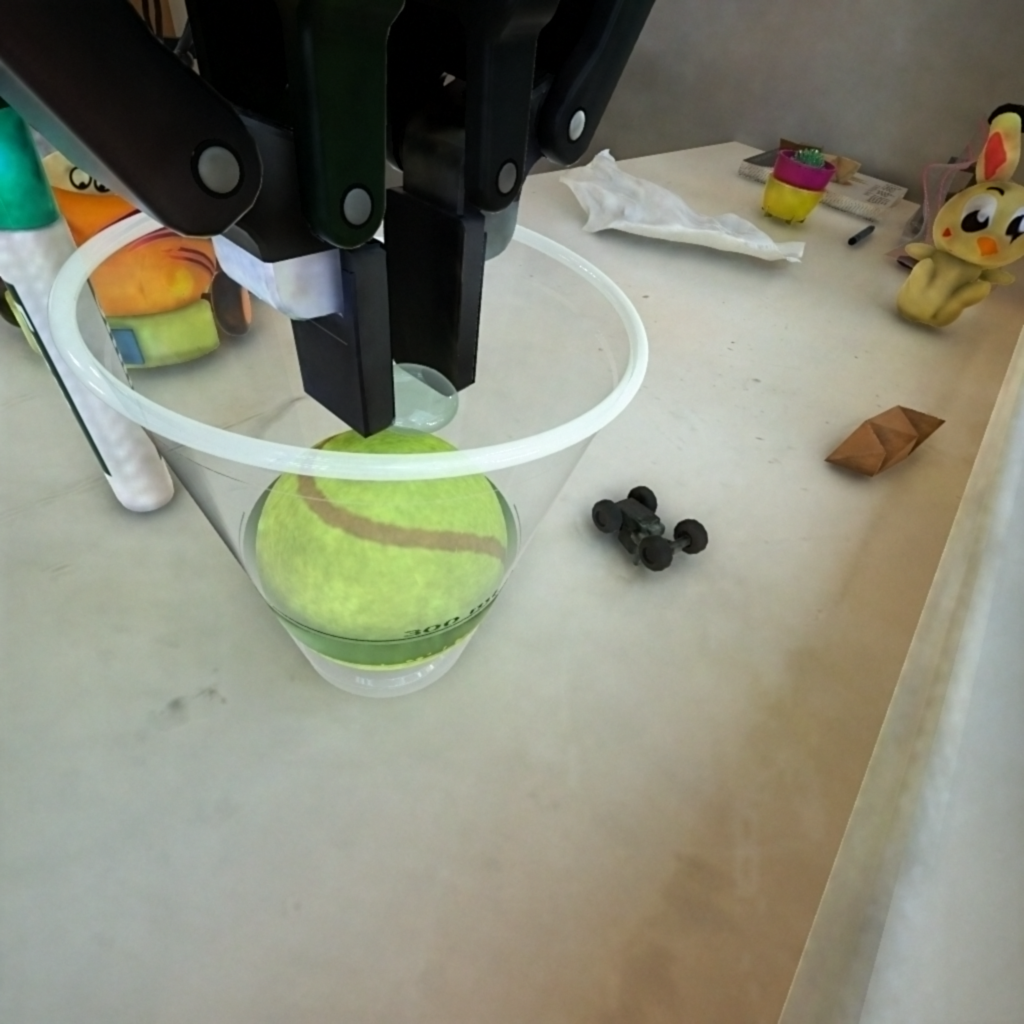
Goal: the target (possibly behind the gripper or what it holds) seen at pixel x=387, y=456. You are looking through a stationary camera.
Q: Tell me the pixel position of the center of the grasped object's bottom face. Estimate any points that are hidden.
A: (410, 409)
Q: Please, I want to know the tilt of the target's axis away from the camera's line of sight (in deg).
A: 49°
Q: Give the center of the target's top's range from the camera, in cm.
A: 12.7 cm
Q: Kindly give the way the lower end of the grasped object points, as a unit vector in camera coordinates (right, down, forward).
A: [-0.17, 0.64, 0.75]
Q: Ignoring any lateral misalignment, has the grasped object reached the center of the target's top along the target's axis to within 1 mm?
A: no
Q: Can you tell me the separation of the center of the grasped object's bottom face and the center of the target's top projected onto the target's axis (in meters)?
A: 0.0107 m
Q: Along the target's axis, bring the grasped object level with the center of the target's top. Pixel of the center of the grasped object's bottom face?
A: (409, 446)
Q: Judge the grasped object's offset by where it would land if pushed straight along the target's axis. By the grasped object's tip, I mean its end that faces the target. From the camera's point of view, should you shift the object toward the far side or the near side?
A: The near side
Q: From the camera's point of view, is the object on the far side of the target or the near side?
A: The far side
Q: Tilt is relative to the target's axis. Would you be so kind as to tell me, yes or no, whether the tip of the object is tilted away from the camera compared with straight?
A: Yes
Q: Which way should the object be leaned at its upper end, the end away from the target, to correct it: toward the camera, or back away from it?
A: Back away from it
